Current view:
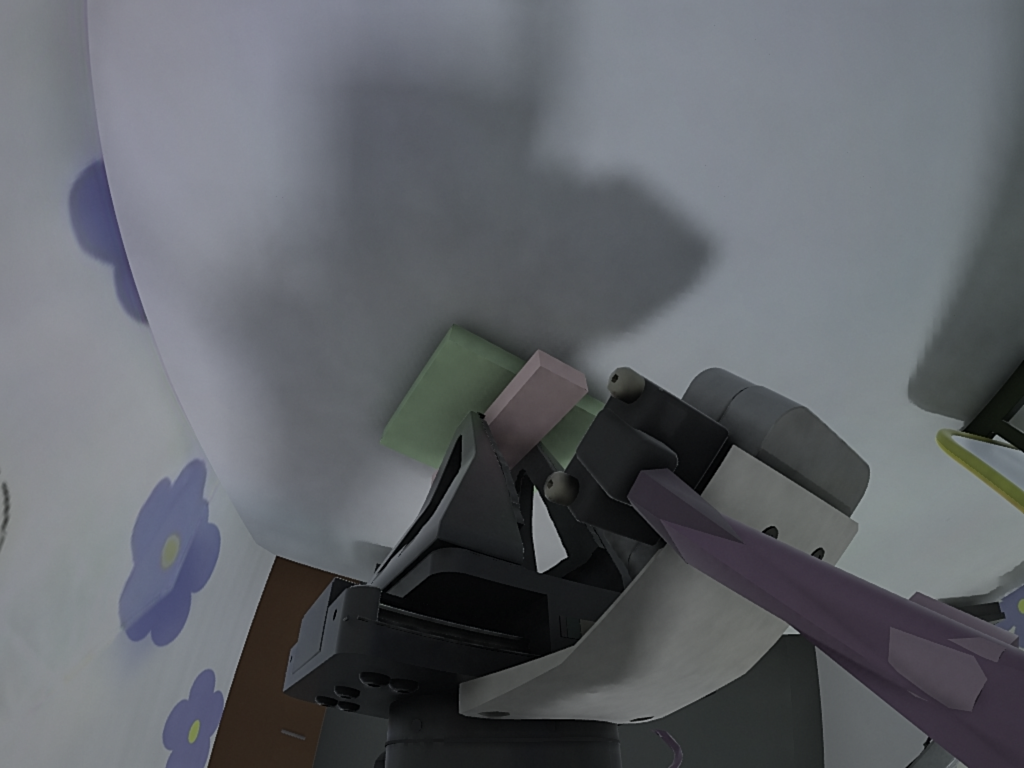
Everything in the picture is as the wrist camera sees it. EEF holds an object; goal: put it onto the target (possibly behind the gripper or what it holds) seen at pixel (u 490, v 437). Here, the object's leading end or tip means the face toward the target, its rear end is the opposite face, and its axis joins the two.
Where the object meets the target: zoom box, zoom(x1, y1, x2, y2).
zoom(270, 80, 840, 650)
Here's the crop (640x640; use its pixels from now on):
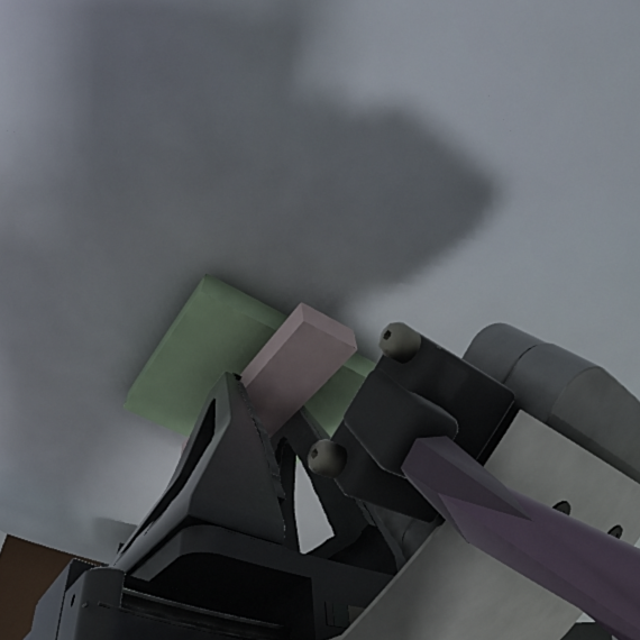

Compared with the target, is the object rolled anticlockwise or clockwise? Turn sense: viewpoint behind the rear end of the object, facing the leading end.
Clockwise

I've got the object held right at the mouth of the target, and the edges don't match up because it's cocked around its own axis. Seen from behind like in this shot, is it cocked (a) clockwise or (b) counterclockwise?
a

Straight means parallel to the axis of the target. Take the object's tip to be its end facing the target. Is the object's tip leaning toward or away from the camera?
It's leaning away from the camera.

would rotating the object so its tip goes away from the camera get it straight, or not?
no

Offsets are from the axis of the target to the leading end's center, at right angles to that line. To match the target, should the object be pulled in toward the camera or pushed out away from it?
Pushed out

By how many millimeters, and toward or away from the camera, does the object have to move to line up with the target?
18.0 mm away from the camera.
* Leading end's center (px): (259, 393)
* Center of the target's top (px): (247, 401)
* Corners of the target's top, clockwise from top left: (199, 289), (395, 391), (280, 476), (121, 408)
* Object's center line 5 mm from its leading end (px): (259, 404)
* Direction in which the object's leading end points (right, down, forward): [-0.03, -0.64, 0.77]
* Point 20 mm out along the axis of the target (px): (239, 446)
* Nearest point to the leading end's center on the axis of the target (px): (243, 422)
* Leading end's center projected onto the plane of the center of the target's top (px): (262, 372)
